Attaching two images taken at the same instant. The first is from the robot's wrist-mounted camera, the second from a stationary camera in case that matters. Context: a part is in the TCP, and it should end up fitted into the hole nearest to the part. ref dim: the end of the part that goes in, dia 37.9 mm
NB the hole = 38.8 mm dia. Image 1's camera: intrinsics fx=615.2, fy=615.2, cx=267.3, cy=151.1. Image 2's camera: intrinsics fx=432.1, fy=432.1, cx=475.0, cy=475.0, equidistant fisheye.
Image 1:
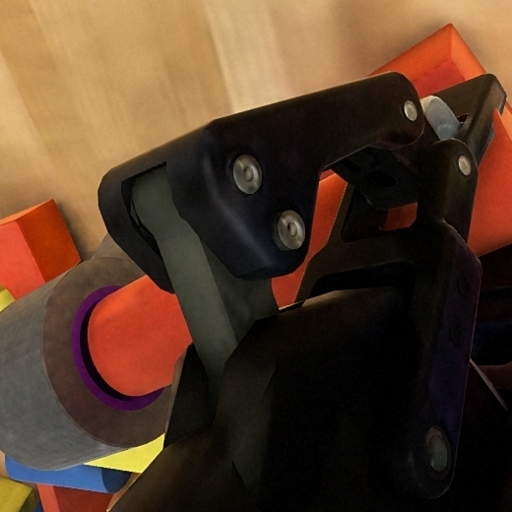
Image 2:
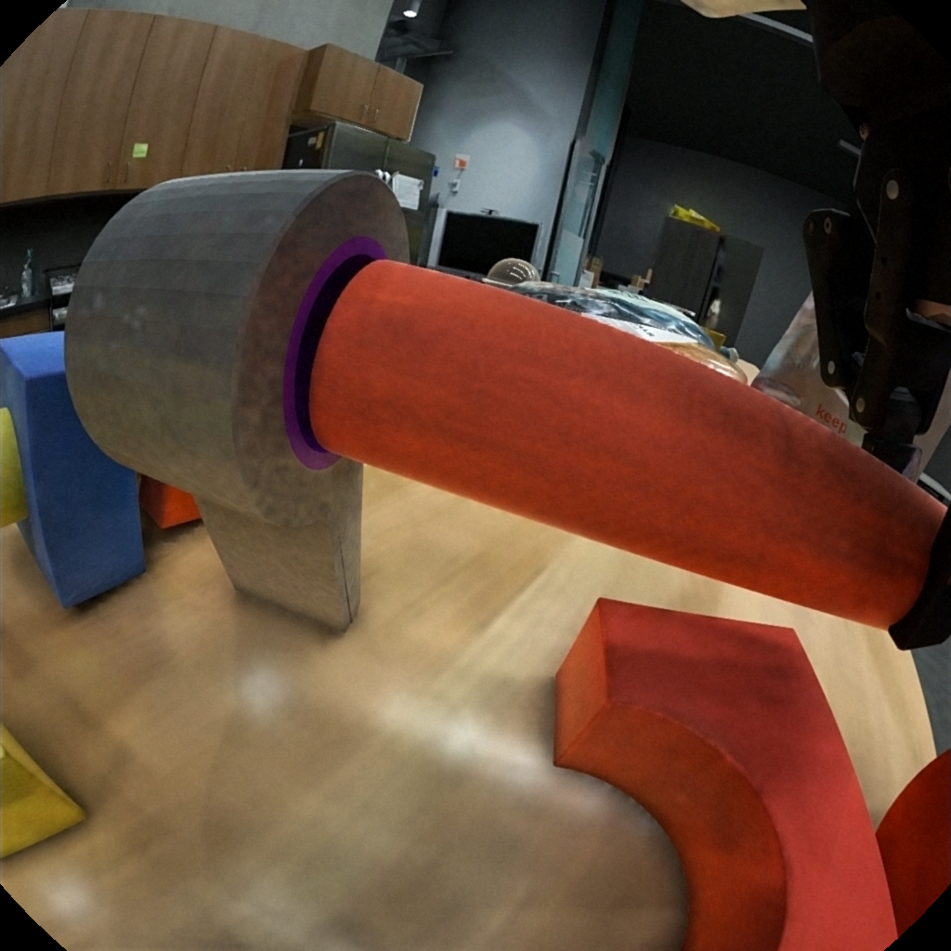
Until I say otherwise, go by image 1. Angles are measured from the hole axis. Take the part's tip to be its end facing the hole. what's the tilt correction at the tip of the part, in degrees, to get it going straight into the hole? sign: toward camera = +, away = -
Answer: -3.7°
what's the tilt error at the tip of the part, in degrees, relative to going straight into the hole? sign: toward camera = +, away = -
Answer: +3.7°
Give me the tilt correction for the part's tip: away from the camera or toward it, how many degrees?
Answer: Away from the camera, 3.7°
